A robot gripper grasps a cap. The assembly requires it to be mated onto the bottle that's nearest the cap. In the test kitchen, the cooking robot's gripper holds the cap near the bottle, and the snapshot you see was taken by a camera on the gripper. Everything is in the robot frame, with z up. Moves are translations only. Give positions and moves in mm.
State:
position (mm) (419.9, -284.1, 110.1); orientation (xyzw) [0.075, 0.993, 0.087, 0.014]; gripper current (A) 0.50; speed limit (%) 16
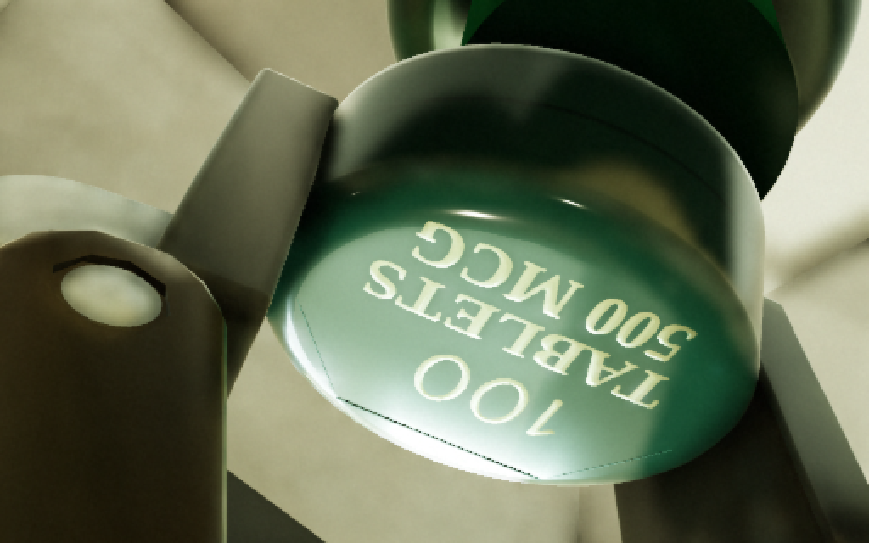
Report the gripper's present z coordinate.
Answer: 110.1
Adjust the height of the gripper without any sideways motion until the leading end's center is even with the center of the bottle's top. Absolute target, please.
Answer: (419.9, -284.1, 102.6)
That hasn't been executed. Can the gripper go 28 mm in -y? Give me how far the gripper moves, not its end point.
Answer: (0.0, -28.0, 0.0)
